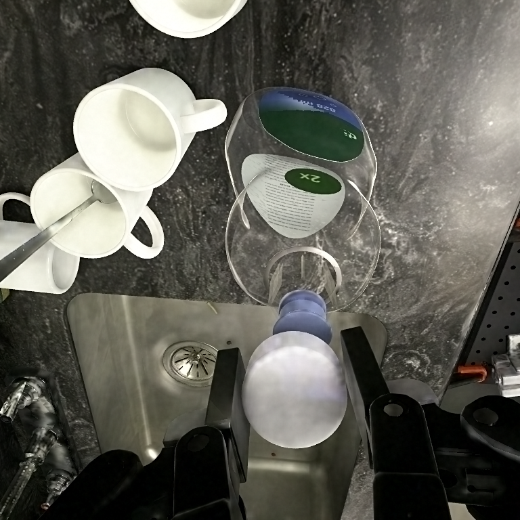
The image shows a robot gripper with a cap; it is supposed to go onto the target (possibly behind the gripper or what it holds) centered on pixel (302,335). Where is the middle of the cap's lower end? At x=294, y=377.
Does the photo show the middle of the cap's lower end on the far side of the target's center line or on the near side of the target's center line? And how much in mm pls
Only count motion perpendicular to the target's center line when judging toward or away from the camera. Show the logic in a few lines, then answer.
Leading end at x=294, y=377, target at x=302, y=335
Gap along the axis ≈ 11.6 mm
Pushed straight on, it lands at x=294, y=352
Its miss has a component of 17.0 px to the far side
Scale that way ≈ 2.12 px/mm
Offset = 17.0 / 2.12 = 8.0 mm
=> 8.0 mm to the far side
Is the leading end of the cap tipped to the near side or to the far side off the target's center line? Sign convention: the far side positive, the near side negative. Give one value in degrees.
+27
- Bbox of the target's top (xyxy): [272, 312, 332, 357]
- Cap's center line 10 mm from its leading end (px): x=293, y=389
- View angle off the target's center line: 42°
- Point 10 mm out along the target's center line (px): x=302, y=356
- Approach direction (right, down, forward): [0.07, -0.53, 0.84]
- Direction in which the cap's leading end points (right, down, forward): [0.08, -0.09, 0.99]
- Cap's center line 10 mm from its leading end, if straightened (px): x=294, y=401
